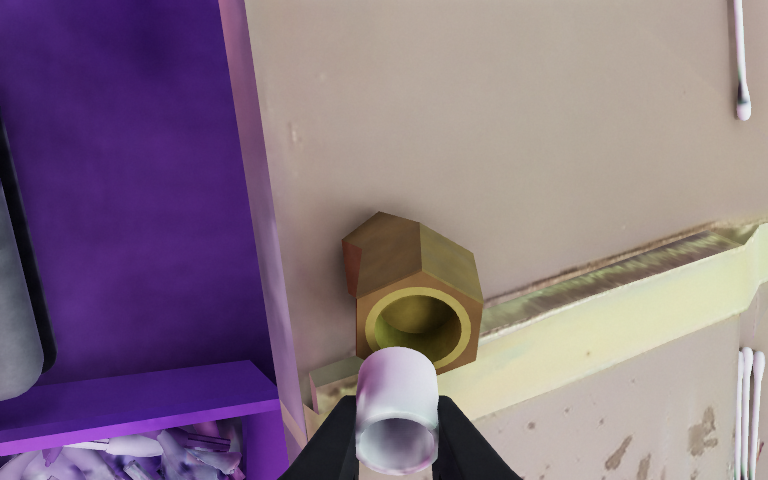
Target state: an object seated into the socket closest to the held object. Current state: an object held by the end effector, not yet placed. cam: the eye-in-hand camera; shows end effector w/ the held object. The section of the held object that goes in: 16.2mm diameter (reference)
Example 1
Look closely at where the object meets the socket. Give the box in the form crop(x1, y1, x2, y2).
crop(270, 230, 480, 440)
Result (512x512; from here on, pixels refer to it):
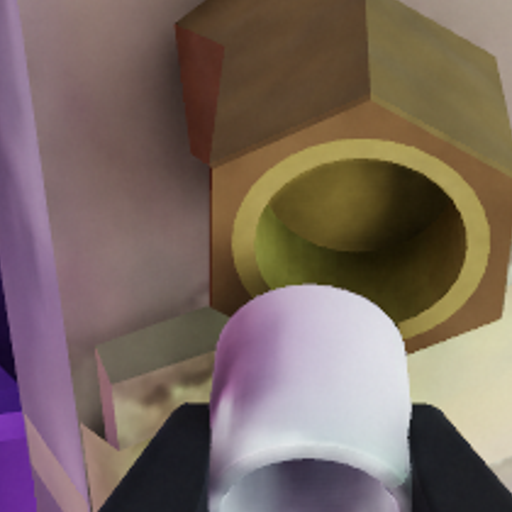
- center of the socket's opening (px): [360, 246]
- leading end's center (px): [310, 355]
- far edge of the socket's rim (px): [360, 329]
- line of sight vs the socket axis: 38°
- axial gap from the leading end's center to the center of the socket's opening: 3 mm
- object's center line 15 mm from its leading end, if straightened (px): [308, 495]
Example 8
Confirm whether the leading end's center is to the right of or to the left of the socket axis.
left
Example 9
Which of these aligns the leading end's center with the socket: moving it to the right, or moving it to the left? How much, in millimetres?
right, 4 mm
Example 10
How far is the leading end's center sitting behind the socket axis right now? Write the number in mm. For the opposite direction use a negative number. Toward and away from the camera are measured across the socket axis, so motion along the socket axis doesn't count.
9
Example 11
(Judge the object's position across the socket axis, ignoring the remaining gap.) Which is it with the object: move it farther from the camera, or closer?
Move it closer to the camera, 9 mm.
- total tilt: 1°
